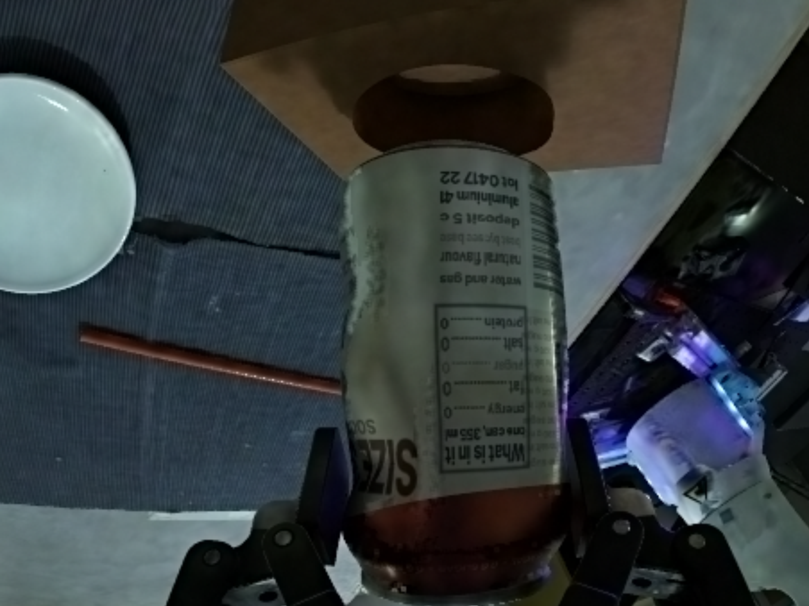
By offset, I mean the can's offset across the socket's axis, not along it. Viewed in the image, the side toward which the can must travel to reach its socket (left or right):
Right
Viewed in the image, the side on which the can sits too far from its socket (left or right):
Left
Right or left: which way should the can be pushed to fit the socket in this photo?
It should be pushed to the right.
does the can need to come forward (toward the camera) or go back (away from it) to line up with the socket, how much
back, 7.3 mm
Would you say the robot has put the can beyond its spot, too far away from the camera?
No
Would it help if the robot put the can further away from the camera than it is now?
Yes
